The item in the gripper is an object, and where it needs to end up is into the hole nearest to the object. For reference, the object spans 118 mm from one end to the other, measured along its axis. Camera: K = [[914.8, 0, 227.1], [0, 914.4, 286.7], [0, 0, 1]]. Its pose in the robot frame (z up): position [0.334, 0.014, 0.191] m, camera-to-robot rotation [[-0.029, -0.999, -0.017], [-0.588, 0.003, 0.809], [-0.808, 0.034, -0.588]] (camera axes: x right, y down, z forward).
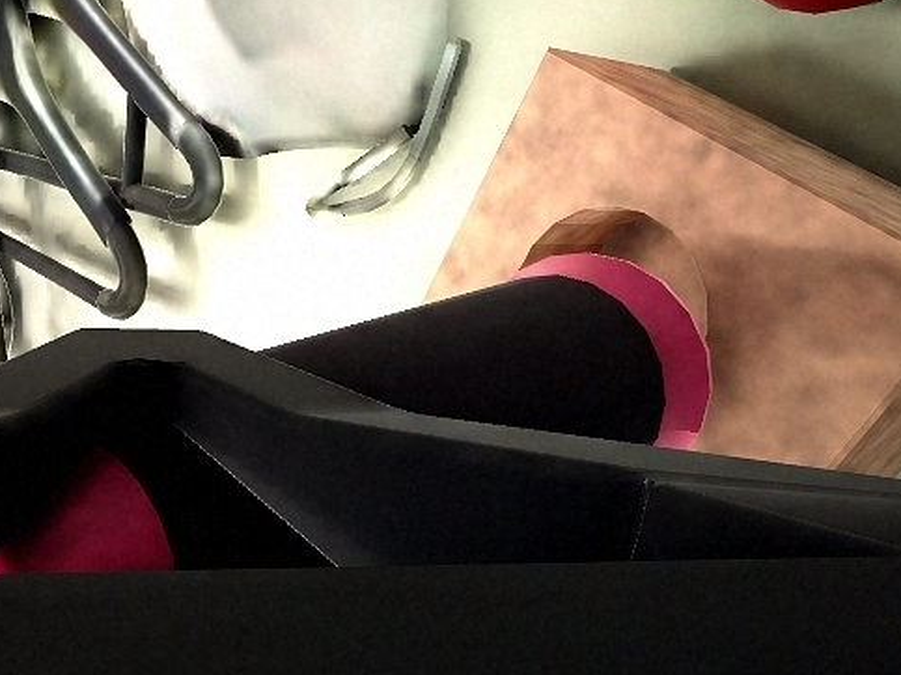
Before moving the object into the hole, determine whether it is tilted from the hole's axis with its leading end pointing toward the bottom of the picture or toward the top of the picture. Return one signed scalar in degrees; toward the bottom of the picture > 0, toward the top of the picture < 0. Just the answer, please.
-7
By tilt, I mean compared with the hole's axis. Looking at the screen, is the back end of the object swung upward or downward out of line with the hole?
downward
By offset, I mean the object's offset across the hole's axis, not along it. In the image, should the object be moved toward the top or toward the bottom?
Top
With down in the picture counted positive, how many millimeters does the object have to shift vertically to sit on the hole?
-9.7 mm
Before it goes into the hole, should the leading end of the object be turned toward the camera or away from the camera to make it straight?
toward
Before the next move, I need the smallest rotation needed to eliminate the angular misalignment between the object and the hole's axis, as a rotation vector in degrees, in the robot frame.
[-8, 6, 0]
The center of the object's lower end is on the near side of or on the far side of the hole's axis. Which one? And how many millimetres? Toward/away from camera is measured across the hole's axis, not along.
Near side, 9.2 mm
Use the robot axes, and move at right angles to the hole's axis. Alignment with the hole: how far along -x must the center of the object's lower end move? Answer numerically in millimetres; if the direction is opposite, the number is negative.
-8.2
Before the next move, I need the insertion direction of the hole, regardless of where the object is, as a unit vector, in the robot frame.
[0.00, 0.00, -1.00]
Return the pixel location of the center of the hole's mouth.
[600, 314]
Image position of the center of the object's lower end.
[589, 369]
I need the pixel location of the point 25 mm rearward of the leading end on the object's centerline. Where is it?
[516, 402]
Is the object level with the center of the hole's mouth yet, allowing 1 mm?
No
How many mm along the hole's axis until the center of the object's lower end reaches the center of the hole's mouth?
20.6 mm
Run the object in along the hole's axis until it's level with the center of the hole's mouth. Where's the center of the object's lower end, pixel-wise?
[654, 359]
